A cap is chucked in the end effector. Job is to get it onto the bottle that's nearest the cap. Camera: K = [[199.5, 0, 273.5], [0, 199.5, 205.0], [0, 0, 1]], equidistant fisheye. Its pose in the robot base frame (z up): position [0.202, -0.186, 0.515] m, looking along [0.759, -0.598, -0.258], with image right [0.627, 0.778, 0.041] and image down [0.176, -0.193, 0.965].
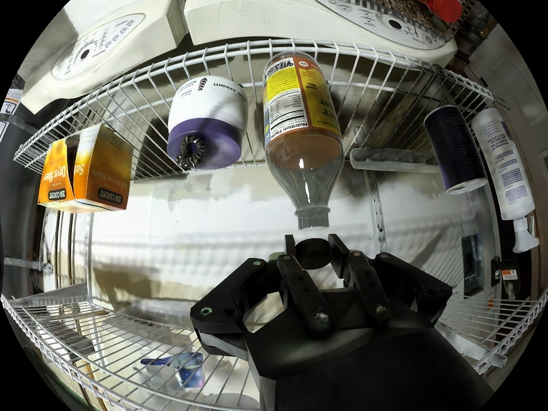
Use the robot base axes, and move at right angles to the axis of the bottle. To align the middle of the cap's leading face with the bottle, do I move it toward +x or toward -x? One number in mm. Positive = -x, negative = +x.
7.2
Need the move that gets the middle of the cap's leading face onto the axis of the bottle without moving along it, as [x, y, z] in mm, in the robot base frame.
[-7.2, 6.7, 0.0]
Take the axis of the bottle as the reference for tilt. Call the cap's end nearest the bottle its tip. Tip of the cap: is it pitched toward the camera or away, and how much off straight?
Away, 30°
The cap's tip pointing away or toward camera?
away
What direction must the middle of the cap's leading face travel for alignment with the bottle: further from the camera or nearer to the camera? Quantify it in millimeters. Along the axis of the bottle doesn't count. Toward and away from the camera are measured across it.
Unclear from this view: probably between 30.0 mm nearer and 5.0 mm nearer. A closer look or another angle would help.
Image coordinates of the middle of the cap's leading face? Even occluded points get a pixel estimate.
(312, 248)
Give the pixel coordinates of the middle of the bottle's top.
(313, 229)
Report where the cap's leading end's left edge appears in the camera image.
(293, 250)
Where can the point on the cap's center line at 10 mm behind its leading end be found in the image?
(313, 258)
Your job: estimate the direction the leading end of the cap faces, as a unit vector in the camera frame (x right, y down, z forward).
[-0.01, -0.70, 0.71]
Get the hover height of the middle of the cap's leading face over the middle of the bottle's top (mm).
14.5 mm
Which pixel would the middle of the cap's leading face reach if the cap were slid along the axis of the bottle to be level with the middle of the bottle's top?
(310, 231)
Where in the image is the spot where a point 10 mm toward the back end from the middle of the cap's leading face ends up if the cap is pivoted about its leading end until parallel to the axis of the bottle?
(312, 260)
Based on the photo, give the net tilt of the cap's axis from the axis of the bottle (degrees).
31°
